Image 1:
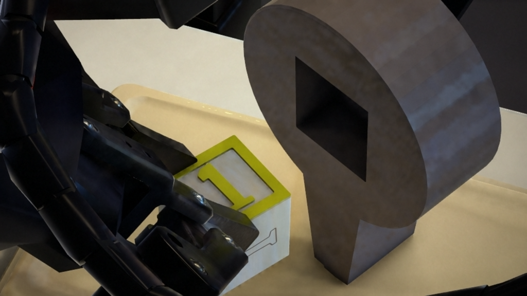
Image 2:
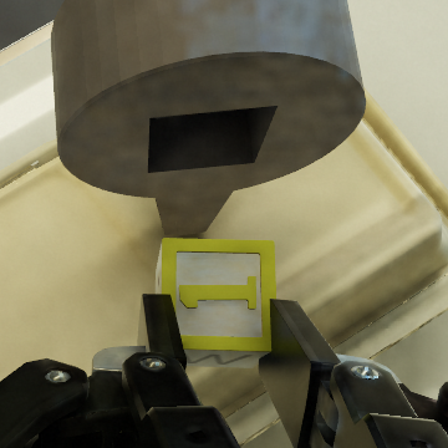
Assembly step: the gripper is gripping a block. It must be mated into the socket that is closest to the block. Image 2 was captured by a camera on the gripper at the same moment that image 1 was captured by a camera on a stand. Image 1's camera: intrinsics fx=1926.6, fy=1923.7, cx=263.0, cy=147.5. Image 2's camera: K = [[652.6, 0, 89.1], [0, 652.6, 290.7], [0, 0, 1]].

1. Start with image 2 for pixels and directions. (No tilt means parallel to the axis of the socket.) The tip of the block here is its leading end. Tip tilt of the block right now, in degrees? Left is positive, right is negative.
-6°
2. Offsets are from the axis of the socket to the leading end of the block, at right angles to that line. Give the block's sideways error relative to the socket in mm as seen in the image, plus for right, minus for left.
-2.8 mm
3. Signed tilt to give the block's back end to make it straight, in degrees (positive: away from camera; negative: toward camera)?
+2°
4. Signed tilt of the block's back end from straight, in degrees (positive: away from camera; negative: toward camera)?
-2°
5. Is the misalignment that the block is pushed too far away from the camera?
Yes
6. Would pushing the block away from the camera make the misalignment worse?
Yes
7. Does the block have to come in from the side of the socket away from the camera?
Yes
